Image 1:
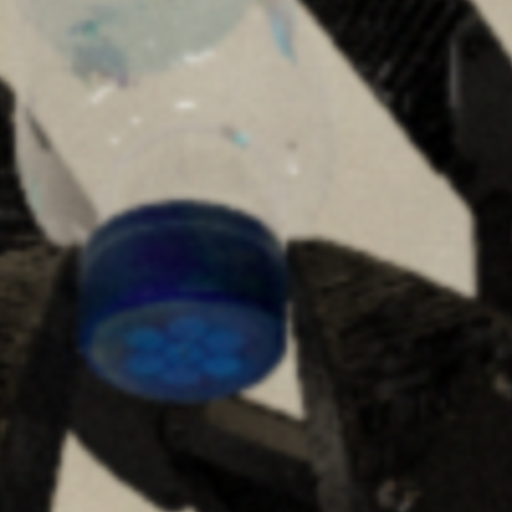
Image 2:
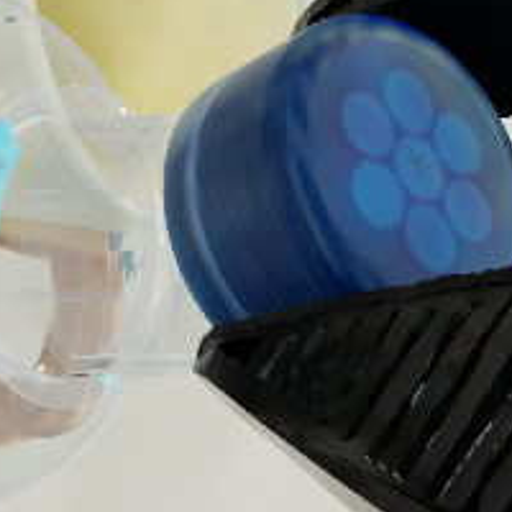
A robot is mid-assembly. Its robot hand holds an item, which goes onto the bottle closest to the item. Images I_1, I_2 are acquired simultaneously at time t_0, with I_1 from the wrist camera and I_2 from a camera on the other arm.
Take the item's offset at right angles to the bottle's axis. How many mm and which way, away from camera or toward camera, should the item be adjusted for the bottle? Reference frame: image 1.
4 mm away from the camera.
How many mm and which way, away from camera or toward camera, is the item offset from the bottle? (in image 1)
4 mm toward the camera.
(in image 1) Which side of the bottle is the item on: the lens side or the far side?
the lens side
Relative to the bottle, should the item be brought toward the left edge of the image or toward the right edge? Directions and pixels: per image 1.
It should be brought toward the right edge.
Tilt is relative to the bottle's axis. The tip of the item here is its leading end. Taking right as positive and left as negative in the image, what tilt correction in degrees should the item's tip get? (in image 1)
-9°
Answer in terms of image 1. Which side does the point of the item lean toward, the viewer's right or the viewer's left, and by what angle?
The viewer's right, 9°
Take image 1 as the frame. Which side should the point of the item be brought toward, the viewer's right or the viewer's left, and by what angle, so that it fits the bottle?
The viewer's left, 9°
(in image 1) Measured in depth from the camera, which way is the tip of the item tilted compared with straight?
Toward the camera
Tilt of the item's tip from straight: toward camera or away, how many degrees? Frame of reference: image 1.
Toward, 19°
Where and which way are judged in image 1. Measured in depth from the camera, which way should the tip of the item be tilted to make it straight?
Away from the camera
